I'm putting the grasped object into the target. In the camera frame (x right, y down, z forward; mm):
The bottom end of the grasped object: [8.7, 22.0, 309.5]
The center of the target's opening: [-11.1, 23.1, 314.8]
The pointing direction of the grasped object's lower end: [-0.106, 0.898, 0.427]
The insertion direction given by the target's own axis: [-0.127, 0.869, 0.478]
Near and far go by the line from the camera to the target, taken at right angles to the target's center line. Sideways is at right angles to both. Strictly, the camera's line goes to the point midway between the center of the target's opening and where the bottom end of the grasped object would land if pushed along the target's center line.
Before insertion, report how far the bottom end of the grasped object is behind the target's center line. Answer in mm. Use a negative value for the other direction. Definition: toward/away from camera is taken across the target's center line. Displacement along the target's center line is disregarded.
-3
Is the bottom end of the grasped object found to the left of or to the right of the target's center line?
Right
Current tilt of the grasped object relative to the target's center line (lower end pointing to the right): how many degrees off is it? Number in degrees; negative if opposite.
1
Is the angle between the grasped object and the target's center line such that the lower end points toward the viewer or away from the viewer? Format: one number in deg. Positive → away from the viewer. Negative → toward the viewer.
-3
